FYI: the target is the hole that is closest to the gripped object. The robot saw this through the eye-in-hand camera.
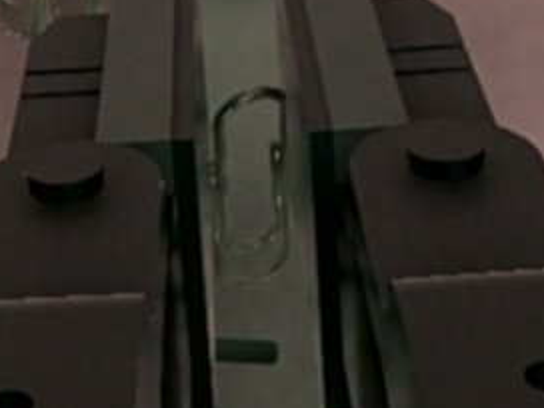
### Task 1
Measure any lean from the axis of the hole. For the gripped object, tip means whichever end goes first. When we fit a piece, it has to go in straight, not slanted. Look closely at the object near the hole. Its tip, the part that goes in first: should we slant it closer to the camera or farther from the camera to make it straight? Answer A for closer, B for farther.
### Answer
A

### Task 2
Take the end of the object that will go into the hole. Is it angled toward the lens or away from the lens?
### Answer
Away from the lens

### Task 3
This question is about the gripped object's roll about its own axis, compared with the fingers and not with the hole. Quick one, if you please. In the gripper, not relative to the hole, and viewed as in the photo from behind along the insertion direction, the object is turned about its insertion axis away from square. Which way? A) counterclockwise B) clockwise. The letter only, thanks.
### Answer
A

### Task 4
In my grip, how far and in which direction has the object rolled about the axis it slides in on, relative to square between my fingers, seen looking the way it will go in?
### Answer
18.6° counterclockwise

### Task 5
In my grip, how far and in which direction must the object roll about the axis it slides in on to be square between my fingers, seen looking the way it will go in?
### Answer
18.6° clockwise

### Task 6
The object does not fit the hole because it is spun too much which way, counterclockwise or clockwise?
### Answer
counterclockwise

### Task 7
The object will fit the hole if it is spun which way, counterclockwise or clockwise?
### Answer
clockwise

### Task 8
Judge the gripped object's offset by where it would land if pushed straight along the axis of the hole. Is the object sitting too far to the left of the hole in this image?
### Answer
No

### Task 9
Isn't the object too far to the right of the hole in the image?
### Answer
Yes

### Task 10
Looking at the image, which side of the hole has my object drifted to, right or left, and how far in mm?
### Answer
Right, 2.6 mm
